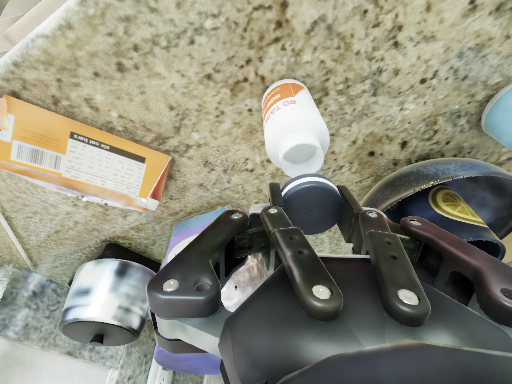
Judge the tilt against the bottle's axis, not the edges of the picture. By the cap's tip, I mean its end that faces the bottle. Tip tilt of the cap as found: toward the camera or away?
As found, the tip is tilted 10° away from the camera.
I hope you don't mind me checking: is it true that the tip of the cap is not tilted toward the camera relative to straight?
Yes
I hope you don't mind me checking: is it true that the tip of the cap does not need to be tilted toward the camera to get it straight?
No
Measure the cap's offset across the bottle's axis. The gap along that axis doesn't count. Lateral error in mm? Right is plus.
-2.9 mm
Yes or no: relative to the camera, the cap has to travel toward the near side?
Yes
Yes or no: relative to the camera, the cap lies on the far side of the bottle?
Yes
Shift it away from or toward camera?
Toward
